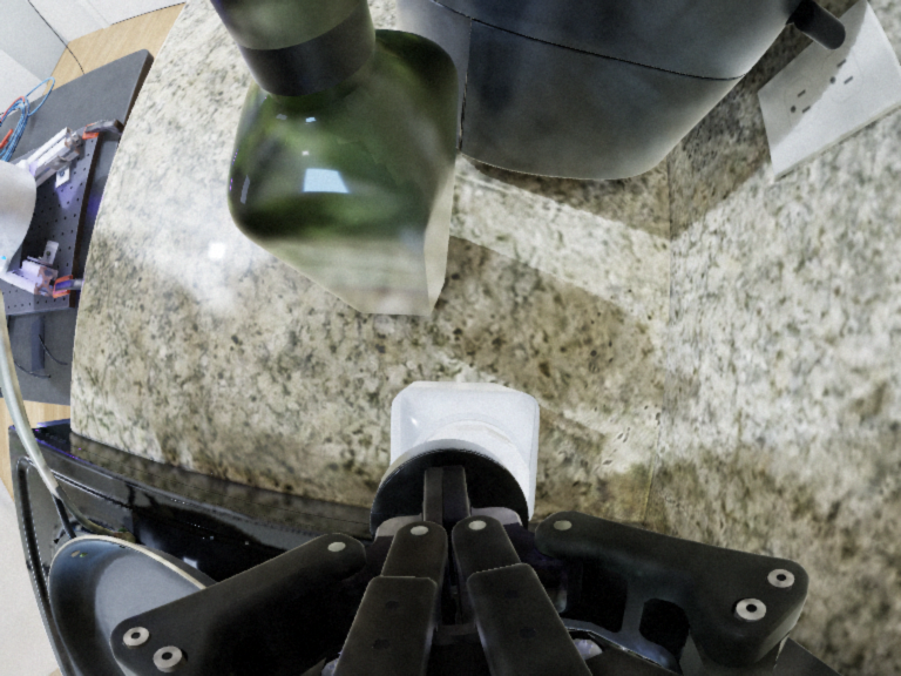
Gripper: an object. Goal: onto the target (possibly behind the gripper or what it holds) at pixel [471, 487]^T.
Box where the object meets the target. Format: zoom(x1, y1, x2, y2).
zoom(360, 390, 610, 640)
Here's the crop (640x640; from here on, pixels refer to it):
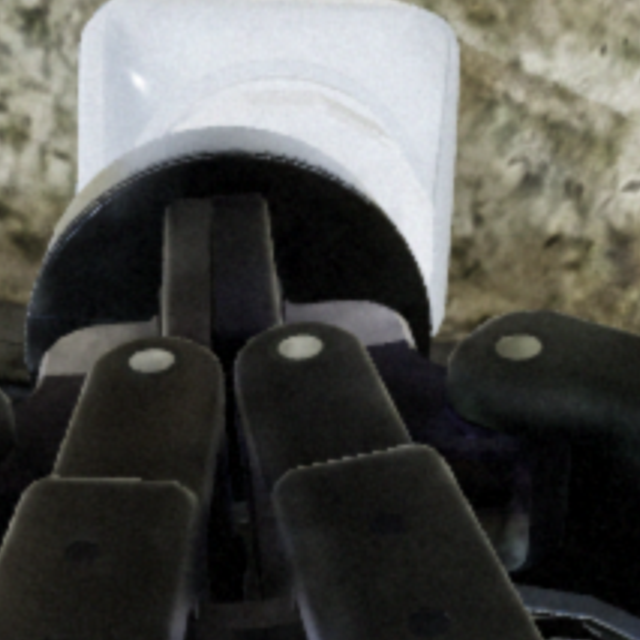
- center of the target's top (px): (285, 250)
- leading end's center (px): (223, 300)
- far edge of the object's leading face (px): (255, 454)
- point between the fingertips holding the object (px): (224, 265)
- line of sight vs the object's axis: 20.3°
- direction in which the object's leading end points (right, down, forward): [-0.06, 0.06, 1.00]
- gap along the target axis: 10.0 mm
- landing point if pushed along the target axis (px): (221, 279)
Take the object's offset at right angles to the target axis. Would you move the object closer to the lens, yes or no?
Yes
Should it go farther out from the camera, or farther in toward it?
Farther in toward the camera, 2.9 mm.
